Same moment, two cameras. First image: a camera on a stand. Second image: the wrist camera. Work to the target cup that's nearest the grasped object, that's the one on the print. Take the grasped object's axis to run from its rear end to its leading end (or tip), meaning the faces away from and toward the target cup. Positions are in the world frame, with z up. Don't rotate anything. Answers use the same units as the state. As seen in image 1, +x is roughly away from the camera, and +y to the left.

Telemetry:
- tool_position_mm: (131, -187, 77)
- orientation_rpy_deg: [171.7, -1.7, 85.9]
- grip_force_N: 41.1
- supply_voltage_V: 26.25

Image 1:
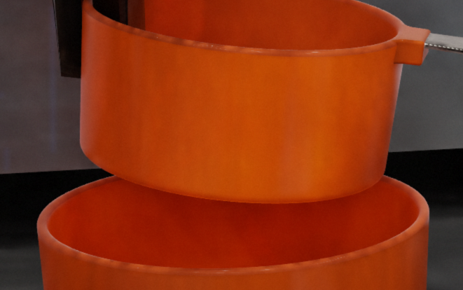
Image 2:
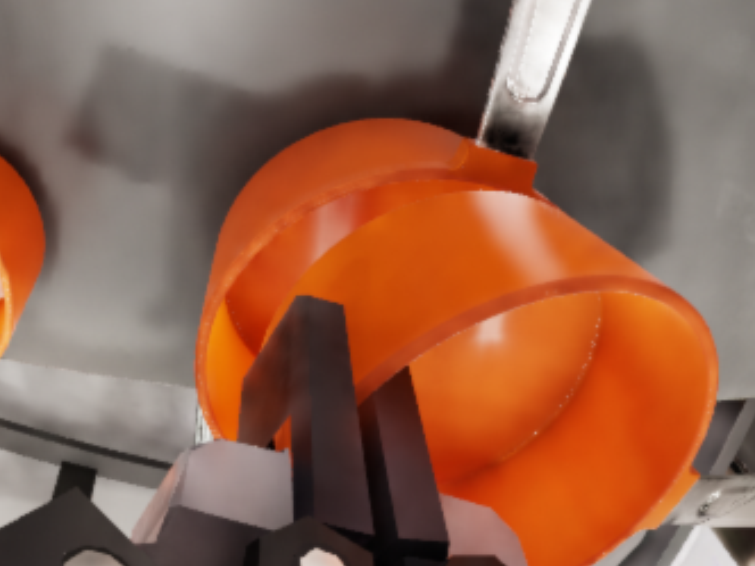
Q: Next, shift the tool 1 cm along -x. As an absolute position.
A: (121, -187, 77)
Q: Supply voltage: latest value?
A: 26.25 V
